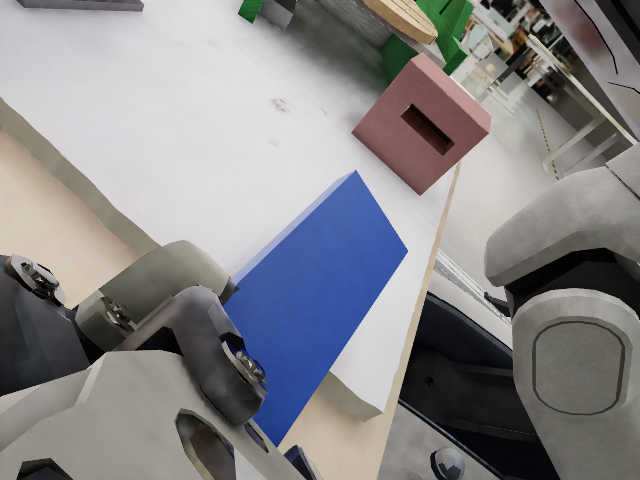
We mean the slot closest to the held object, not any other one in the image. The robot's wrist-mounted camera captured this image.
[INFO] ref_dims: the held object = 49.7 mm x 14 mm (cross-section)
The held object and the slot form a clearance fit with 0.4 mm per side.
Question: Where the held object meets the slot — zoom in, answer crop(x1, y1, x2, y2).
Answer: crop(140, 40, 530, 430)
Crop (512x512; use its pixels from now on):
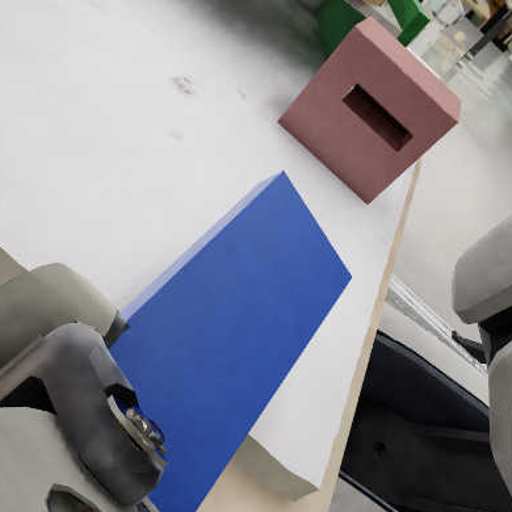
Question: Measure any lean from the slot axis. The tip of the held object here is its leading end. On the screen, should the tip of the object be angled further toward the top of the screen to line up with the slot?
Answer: No
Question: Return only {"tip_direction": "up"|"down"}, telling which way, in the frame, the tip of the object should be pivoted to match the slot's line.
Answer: {"tip_direction": "down"}
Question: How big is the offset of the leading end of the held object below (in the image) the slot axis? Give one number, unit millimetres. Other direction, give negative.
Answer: -0.4
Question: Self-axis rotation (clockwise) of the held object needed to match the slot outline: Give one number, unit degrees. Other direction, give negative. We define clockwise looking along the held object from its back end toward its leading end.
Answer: -17.1
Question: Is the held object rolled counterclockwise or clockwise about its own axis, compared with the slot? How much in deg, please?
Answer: 17.1 degrees clockwise
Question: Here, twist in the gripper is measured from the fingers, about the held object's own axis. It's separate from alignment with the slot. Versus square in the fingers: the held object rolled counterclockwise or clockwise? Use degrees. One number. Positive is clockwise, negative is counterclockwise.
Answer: 8.7
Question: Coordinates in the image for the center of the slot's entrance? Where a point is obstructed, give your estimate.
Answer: (377, 118)
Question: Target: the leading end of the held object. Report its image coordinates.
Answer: (306, 230)
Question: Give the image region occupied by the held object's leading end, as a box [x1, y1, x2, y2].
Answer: [258, 169, 353, 284]
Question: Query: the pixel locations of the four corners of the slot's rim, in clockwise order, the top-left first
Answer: (356, 82), (414, 136), (397, 152), (341, 100)
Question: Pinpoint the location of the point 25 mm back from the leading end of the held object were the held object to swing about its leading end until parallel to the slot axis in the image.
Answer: (286, 260)
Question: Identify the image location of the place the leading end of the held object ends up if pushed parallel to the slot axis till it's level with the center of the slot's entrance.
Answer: (377, 117)
